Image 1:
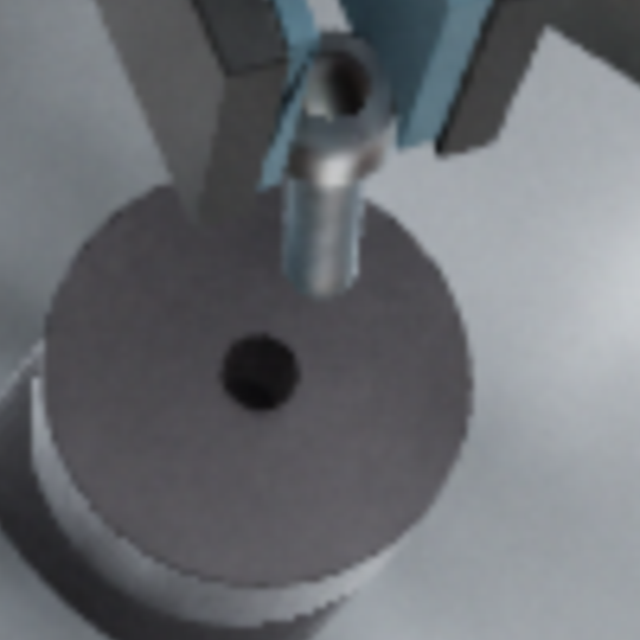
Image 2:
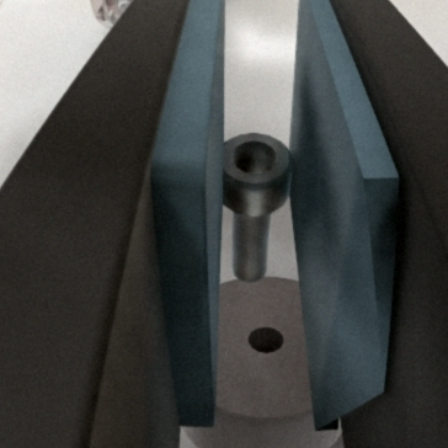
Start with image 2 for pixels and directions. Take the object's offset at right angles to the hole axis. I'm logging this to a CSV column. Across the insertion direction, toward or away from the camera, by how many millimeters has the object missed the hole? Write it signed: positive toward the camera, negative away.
2.6
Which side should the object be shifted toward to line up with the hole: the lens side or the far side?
the far side
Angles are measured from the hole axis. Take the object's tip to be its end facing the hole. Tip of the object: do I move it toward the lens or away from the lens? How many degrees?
Toward the lens, 15°
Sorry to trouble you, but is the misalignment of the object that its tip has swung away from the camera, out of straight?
Yes
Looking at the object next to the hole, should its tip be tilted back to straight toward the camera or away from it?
Its tip should be tilted back toward the camera.
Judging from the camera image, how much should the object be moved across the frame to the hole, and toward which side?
3.2 mm toward the right
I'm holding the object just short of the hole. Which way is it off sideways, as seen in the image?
Left.
